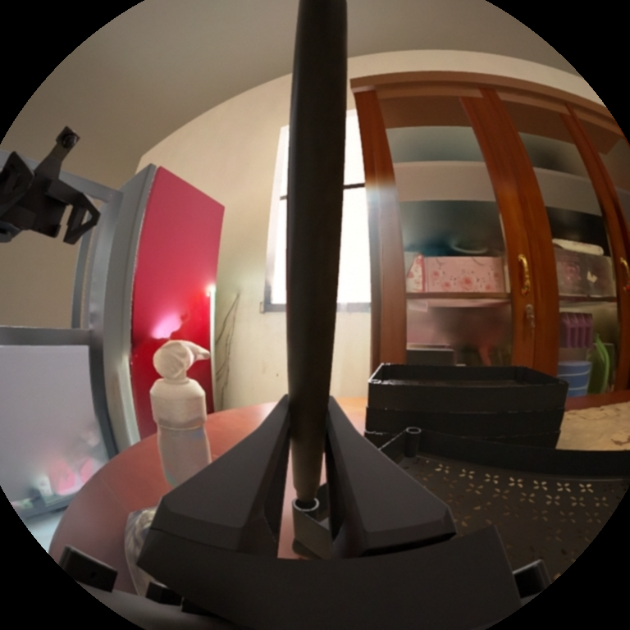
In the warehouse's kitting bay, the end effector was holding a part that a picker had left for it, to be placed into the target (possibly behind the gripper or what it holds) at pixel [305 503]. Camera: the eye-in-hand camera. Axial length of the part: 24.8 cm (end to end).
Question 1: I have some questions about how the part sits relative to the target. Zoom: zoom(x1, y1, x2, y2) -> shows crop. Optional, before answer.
zoom(250, 430, 350, 530)
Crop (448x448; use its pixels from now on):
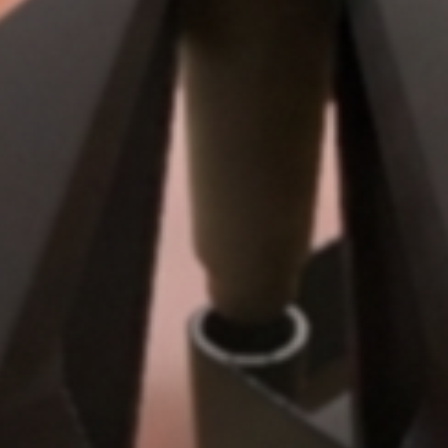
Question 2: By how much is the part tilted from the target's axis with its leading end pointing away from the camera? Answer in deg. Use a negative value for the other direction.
26
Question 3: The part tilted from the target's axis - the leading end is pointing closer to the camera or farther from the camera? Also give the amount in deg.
26° farther
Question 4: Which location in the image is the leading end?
(251, 287)
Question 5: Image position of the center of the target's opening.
(248, 327)
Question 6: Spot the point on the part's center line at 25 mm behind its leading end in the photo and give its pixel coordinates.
(253, 214)
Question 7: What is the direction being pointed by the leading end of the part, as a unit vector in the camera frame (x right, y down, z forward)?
[-0.03, 0.91, 0.40]
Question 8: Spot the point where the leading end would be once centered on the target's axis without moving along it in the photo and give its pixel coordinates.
(249, 298)
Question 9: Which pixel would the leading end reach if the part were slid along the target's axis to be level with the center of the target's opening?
(250, 316)
